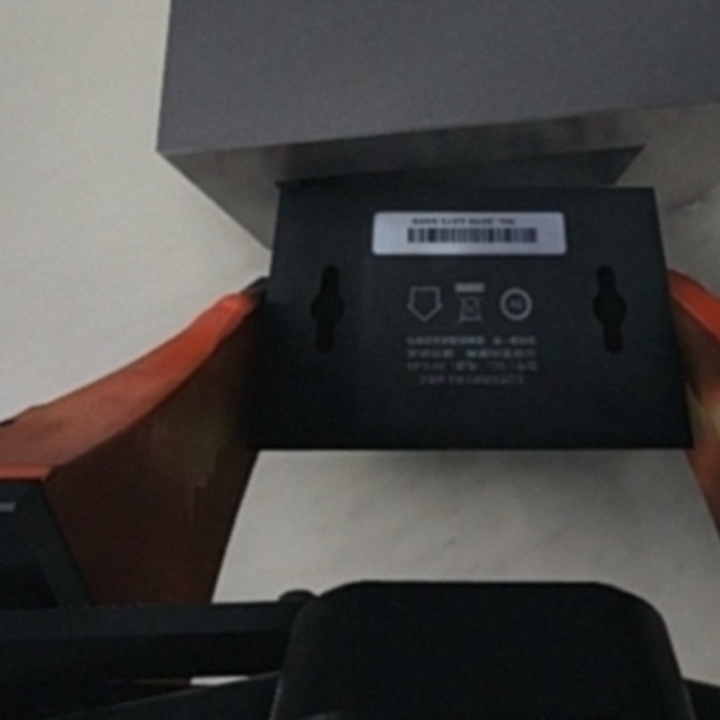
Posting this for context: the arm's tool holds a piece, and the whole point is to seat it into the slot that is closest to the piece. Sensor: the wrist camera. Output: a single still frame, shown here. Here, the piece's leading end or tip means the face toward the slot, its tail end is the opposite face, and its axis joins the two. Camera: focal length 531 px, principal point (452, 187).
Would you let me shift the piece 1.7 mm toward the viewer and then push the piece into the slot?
No. Swing the piece's tail end 7° to the right, pivoting on its leading end. Then make that move, and slide it straight in.
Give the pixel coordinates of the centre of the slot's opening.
(462, 183)
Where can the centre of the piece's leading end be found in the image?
(466, 204)
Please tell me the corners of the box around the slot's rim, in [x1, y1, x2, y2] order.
[273, 144, 646, 217]
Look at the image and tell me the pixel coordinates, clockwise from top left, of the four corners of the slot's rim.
(273, 181), (646, 144), (614, 184), (299, 217)
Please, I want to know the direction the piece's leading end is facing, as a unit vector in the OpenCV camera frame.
[0.00, -0.93, 0.38]
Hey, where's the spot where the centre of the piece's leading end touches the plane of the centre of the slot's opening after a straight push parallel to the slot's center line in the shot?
(463, 185)
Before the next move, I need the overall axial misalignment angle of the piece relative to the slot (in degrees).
7°
